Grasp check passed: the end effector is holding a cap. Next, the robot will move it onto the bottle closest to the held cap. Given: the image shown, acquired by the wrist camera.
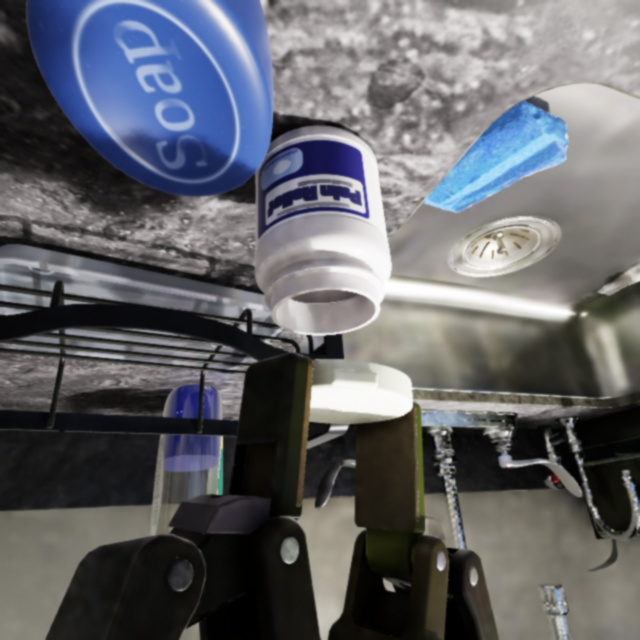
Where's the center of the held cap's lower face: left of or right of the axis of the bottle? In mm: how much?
right, 2 mm
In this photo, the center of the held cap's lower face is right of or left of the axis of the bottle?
right
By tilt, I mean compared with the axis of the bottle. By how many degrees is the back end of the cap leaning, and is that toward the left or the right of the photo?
5°, toward the left.
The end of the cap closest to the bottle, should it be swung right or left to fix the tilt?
It should be swung left.
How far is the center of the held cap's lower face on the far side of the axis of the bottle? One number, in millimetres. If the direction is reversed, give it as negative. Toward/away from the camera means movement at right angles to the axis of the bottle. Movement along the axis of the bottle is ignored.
-10
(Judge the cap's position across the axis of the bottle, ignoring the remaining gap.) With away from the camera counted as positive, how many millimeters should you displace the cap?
10 mm
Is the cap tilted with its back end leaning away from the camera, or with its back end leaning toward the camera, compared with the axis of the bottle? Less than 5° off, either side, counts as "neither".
neither
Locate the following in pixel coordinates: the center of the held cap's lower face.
[337, 383]
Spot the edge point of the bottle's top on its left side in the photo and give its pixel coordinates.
[271, 318]
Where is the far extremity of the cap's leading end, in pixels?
[337, 401]
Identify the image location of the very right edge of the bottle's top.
[380, 310]
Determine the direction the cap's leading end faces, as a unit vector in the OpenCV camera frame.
[0.03, -0.91, 0.41]
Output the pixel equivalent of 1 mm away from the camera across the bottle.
1.3
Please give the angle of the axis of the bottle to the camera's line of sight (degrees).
65°
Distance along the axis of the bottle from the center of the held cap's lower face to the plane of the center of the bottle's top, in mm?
27 mm
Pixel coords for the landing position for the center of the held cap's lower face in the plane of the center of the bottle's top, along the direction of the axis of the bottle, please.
[330, 300]
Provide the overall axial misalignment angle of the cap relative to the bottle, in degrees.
5°
